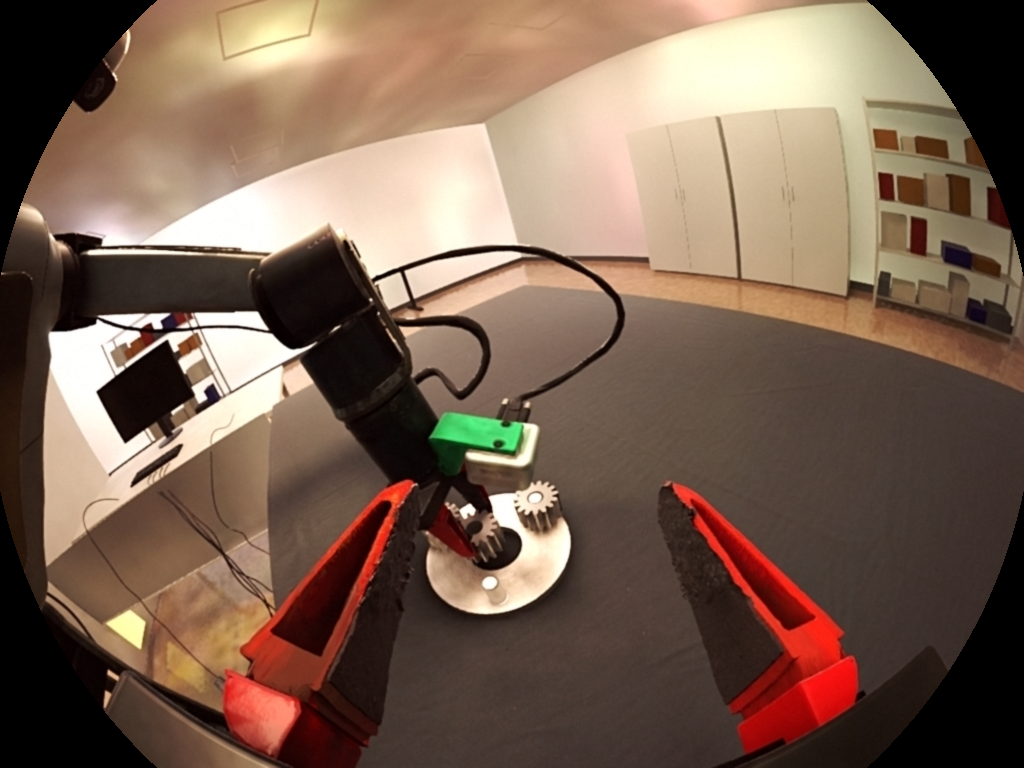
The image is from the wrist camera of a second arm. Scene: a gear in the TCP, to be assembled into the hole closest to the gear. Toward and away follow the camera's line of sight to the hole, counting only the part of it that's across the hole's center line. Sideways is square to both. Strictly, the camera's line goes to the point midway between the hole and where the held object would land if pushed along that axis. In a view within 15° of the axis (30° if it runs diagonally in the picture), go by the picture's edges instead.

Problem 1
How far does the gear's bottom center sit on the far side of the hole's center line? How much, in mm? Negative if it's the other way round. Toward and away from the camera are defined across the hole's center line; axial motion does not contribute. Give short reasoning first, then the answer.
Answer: Bottom at [483, 543], hole at [495, 547]
Gap along the axis ≈ 7.8 mm
Pushed straight in, it lands at [485, 548]
Its miss has a component of 3.1 px to the far side
Scale that way ≈ 0.82 px/mm
Offset = 3.1 / 0.82 = 3.8 mm
Answer: 3.8

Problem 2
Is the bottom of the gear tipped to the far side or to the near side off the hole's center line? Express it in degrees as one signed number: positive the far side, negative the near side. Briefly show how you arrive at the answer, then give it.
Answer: If it were straight, the gear would be seen about 41° from end-on
It's seen about 40° from end-on
Its top leans 41 - 40 = 1° to the near side, so its bottom points to the far side
Answer: 1
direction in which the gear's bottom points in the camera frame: [0.25, 0.84, 0.47]
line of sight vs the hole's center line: 39 degrees
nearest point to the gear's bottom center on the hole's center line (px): [492, 542]
